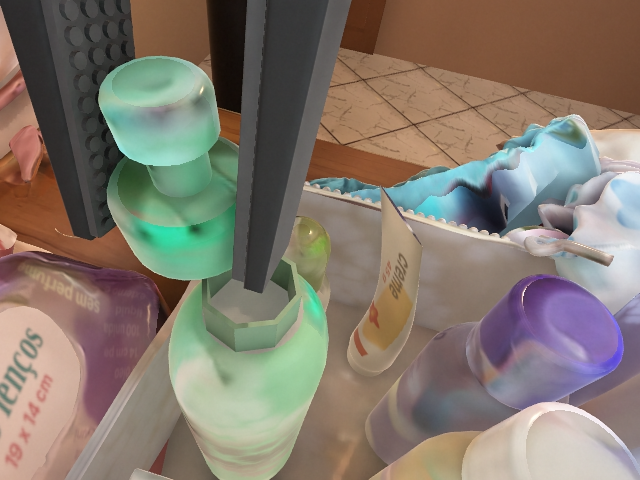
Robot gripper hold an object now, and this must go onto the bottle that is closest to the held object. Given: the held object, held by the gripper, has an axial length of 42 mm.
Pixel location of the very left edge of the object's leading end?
[129, 231]
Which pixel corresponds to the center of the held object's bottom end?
[197, 224]
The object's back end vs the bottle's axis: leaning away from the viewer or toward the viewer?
toward
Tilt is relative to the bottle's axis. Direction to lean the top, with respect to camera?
Away from the camera.
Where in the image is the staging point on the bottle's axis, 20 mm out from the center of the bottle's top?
[251, 236]
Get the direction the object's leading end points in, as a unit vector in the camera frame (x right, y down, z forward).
[-0.08, 0.55, 0.83]
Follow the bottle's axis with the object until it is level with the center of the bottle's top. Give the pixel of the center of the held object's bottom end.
[201, 251]
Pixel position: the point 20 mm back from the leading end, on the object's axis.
[181, 170]
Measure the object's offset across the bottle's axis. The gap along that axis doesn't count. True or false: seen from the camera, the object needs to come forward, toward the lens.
True
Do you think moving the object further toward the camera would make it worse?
No
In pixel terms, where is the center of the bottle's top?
[251, 283]
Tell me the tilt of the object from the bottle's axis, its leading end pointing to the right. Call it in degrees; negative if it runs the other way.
4
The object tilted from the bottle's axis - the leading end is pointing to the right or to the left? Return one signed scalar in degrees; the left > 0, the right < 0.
-4
